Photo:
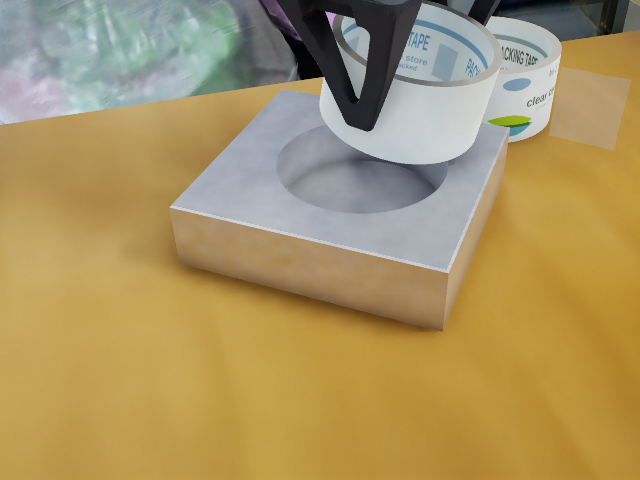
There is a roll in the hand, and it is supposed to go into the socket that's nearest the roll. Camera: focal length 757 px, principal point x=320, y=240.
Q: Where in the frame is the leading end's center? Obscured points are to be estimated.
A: x=398, y=113
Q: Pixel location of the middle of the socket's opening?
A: x=361, y=162
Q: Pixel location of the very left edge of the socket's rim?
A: x=276, y=161
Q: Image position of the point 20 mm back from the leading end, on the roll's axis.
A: x=406, y=81
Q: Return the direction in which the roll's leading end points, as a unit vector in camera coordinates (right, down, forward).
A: [-0.14, 0.71, 0.69]
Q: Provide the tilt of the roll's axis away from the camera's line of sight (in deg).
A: 57
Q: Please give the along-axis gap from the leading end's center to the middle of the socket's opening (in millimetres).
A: 14.6
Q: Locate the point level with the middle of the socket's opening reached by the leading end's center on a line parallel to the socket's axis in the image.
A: x=397, y=137
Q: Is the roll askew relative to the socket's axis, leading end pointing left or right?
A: left
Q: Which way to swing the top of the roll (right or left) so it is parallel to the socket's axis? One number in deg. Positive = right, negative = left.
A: -10
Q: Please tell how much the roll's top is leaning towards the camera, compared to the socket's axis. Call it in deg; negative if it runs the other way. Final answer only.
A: 5
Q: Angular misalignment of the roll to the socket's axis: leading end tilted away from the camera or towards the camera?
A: away
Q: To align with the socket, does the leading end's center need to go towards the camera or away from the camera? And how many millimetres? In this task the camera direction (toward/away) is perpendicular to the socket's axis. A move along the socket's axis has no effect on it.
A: 26.2 mm towards
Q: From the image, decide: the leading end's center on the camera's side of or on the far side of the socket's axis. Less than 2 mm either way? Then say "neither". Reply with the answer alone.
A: far side
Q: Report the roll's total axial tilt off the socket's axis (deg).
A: 11
